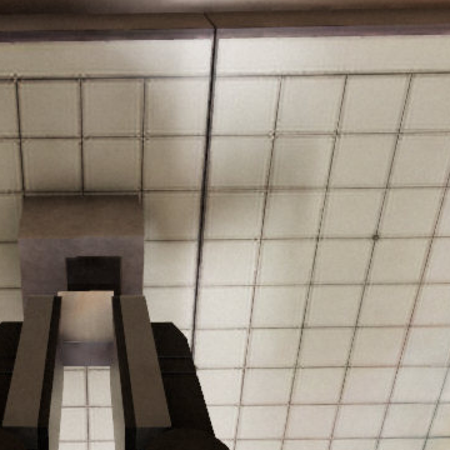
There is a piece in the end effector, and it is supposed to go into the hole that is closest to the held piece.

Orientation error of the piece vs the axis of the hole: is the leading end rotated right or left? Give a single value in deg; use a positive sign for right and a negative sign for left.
1

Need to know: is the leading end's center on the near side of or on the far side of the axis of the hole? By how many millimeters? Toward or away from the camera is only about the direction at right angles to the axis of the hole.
0.3 mm to the far side

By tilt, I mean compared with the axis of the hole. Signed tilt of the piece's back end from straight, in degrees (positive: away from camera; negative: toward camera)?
+21°

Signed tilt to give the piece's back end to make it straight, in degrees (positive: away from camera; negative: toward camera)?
-21°

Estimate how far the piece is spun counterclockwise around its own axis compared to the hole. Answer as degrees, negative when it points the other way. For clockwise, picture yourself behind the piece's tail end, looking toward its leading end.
1

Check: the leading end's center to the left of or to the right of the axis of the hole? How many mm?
1.5 mm left

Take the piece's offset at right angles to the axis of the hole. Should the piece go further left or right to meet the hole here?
right
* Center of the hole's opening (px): [93, 279]
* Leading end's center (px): [86, 304]
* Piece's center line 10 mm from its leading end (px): [86, 351]
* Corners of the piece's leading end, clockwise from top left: [57, 291], [113, 290], [113, 317], [61, 317]
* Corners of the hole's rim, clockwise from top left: [64, 257], [122, 256], [121, 301], [66, 302]
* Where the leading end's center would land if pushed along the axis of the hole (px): [86, 281]
